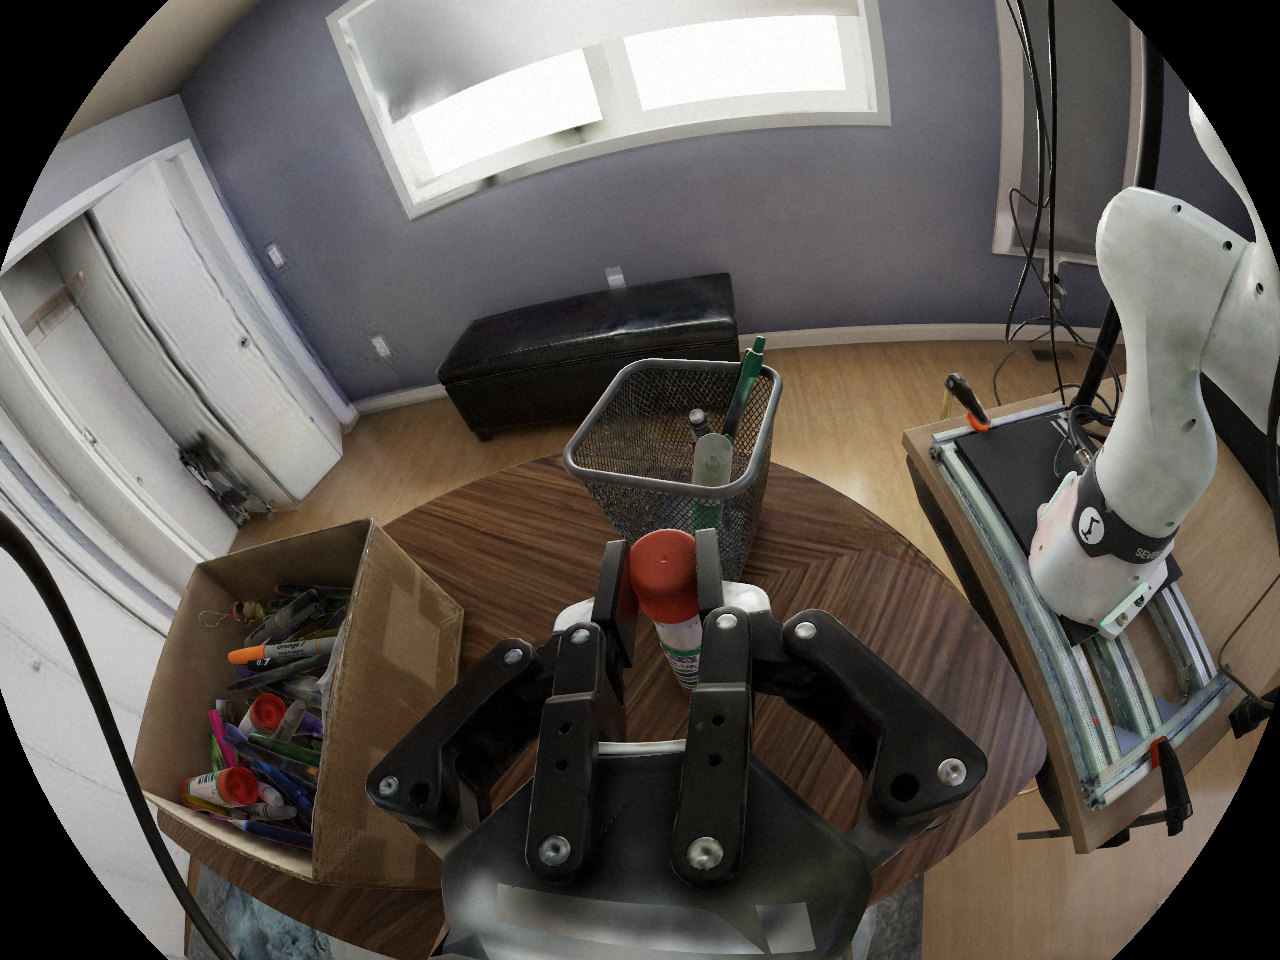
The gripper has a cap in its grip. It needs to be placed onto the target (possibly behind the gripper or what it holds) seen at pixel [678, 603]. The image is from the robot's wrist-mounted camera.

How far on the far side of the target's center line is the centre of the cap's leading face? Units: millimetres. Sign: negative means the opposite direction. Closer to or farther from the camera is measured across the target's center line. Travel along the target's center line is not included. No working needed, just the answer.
-3
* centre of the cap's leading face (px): (673, 591)
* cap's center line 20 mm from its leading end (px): (664, 561)
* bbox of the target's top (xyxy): [649, 578, 708, 631]
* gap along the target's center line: 15 mm
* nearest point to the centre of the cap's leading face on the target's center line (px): (672, 584)
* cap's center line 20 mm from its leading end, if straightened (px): (664, 562)
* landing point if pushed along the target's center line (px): (680, 610)
